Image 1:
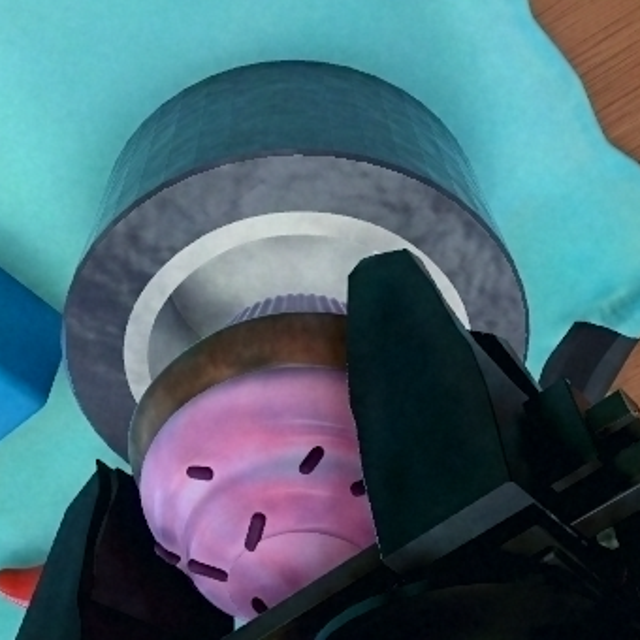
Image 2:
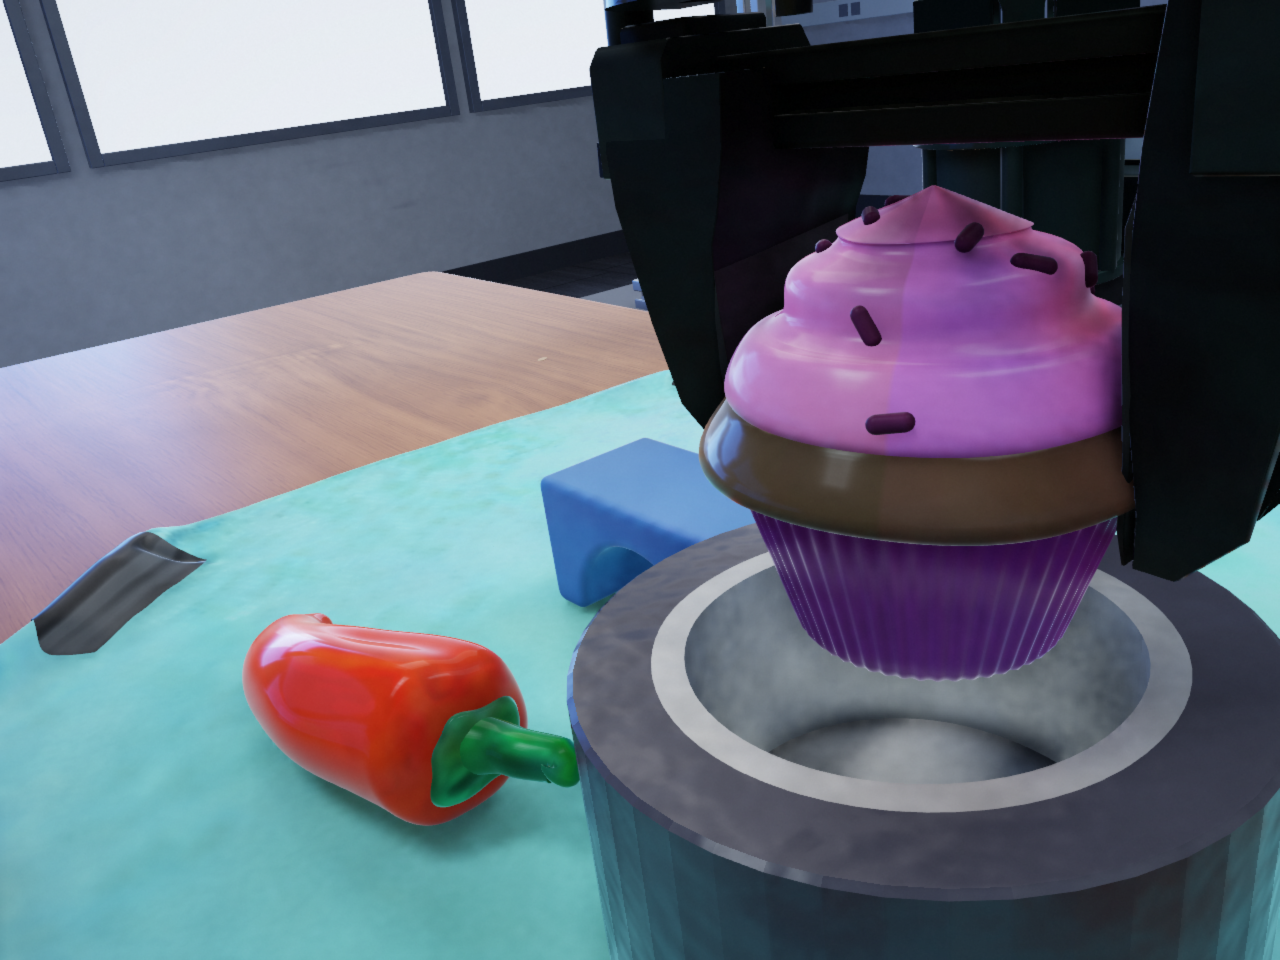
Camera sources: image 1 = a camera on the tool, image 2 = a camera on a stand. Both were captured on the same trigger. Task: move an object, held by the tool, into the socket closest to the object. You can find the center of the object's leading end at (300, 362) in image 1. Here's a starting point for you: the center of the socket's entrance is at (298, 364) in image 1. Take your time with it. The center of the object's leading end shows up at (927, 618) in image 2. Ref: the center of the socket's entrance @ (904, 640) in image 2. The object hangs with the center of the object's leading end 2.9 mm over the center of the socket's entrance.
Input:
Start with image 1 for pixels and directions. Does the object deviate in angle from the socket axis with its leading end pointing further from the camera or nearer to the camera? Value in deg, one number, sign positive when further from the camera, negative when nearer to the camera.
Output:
1

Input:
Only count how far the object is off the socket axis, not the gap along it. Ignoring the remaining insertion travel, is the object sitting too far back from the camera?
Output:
No.

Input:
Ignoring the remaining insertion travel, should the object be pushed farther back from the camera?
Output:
Yes.

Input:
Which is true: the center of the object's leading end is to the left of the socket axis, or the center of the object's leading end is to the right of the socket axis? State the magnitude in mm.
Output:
right, 0.3 mm

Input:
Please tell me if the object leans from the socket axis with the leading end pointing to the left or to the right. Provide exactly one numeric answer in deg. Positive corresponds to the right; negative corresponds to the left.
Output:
1
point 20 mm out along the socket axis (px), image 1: (301, 444)
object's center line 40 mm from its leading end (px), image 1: (303, 546)
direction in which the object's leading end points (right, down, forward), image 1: [-0.03, -0.56, 0.83]
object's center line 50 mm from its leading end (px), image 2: (931, 191)
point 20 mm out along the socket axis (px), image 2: (901, 489)
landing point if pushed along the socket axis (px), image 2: (928, 638)
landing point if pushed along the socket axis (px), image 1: (299, 352)

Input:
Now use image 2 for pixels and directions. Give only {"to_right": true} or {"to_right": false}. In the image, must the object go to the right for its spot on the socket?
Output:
{"to_right": false}

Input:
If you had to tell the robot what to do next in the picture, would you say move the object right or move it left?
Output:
I'd say move it left.
